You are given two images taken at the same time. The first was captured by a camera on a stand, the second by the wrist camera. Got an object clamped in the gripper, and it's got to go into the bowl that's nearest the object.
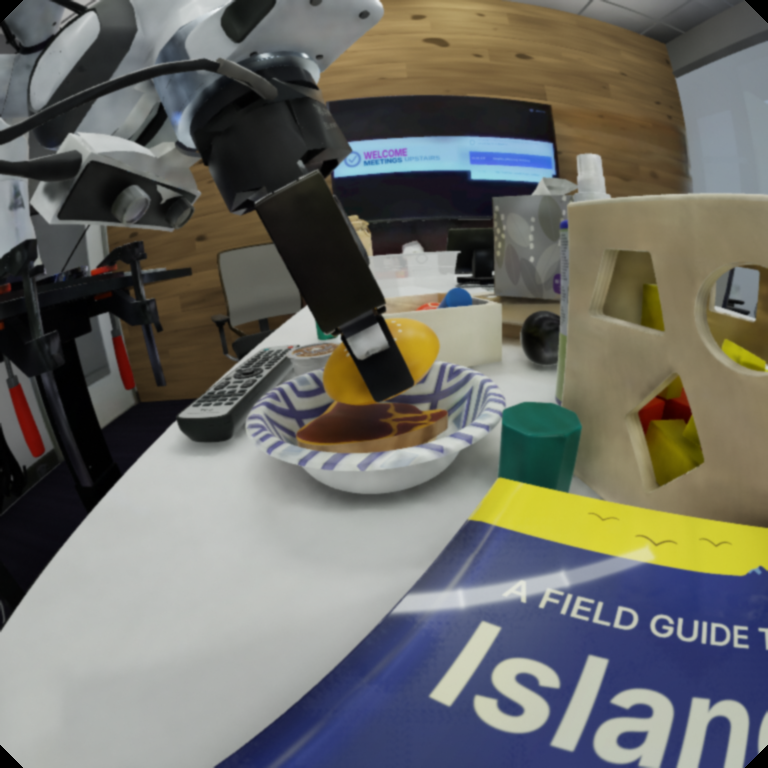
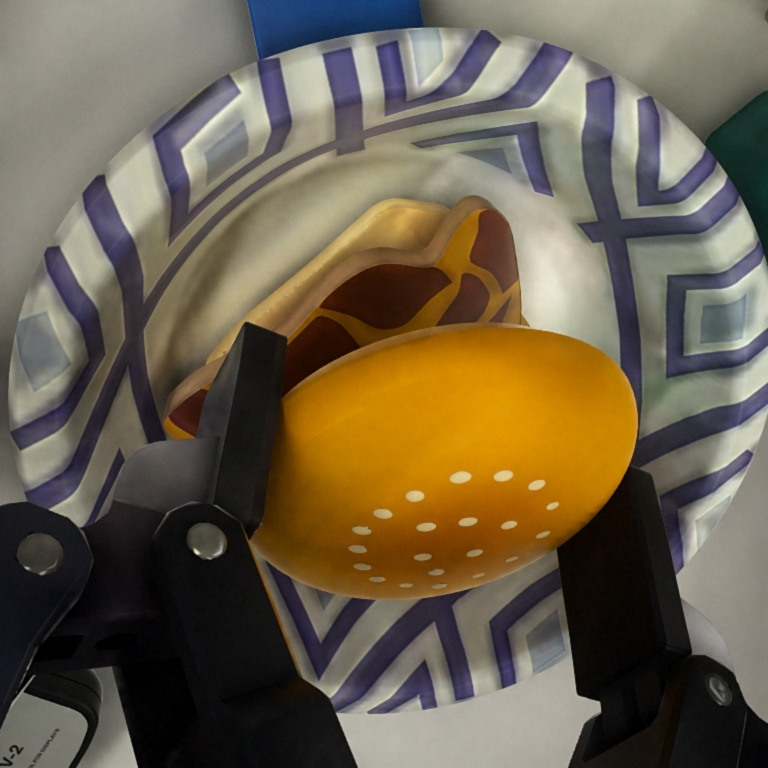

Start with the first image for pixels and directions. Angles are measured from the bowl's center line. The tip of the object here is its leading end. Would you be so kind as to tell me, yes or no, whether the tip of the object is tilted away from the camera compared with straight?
Yes
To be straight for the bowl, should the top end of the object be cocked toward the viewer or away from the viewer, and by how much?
Away from the viewer, 15°
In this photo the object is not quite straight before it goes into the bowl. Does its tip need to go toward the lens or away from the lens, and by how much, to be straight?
Toward the lens, 15°
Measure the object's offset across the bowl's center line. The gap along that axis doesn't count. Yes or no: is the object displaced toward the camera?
No
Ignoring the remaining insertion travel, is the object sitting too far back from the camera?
Yes.
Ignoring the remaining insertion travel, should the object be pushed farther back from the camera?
No.
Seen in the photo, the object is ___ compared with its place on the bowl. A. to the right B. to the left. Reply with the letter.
A
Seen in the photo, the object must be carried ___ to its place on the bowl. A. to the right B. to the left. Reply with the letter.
B
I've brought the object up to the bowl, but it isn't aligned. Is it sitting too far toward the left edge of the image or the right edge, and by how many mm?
The right edge, 6.8 mm
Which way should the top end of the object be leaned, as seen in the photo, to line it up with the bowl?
Right
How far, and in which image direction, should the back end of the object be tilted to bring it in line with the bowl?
18° to the right
